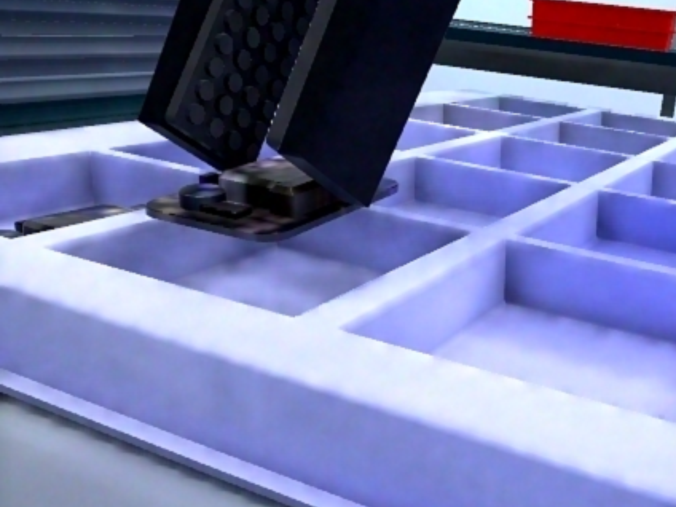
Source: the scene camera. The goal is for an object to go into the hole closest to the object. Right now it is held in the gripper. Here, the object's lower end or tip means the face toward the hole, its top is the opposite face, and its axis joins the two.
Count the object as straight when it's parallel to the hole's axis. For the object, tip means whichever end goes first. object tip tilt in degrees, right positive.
2
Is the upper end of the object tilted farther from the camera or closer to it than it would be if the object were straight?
closer
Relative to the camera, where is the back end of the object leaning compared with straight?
Toward the camera
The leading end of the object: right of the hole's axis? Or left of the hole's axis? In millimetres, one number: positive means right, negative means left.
0
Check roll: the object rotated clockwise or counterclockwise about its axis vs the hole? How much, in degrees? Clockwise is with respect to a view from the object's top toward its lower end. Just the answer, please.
1° counterclockwise
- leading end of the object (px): (282, 199)
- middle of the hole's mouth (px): (282, 238)
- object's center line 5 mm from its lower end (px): (281, 171)
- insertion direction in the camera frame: [-0.10, 0.93, 0.34]
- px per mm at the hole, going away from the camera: 1.6
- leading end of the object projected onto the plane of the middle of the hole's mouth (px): (282, 237)
